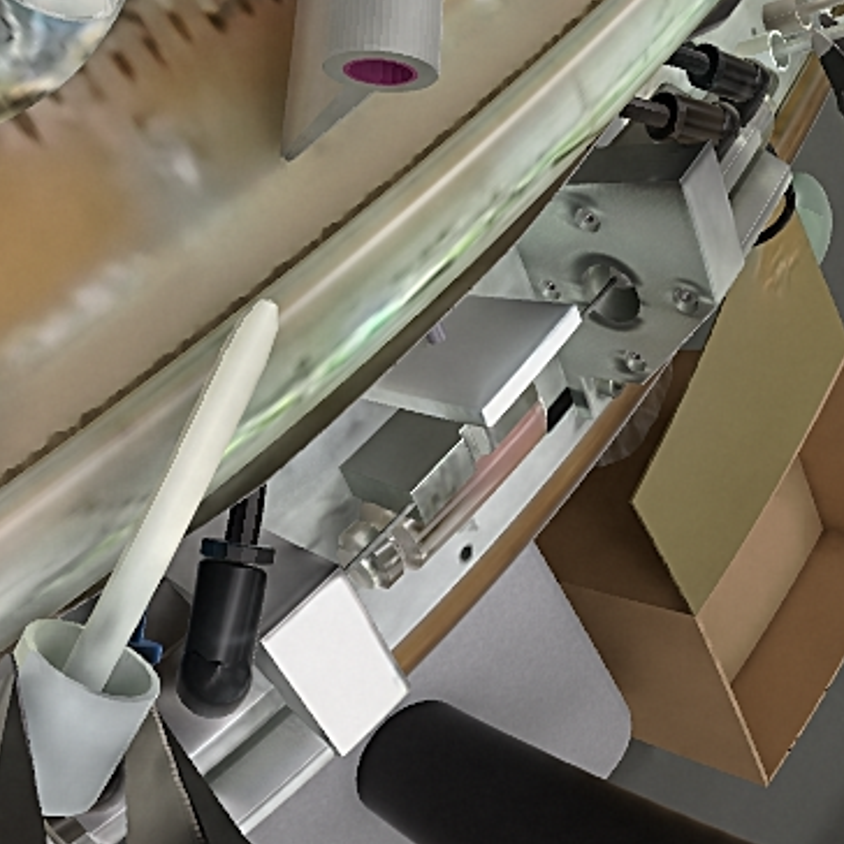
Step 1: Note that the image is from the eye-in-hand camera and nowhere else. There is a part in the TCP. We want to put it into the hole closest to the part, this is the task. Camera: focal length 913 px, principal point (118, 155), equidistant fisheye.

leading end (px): (270, 299)
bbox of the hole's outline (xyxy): [347, 60, 412, 83]
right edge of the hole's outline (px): (412, 76)
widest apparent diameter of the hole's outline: 65 px
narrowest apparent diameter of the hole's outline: 23 px
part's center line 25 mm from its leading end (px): (185, 479)
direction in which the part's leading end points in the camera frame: [0.42, -0.91, 0.08]
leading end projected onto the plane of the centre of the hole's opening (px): (297, 85)

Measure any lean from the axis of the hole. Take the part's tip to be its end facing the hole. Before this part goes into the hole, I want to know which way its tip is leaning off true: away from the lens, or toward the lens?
Toward the lens

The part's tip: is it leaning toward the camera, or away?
toward

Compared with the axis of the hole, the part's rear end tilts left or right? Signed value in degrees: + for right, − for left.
-17

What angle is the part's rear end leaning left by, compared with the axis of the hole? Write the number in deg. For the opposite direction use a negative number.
17

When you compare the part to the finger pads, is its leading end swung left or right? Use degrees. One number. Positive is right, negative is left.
0

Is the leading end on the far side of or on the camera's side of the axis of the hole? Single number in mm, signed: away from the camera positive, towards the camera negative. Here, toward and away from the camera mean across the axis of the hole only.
8.3

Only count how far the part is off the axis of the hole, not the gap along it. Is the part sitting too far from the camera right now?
Yes
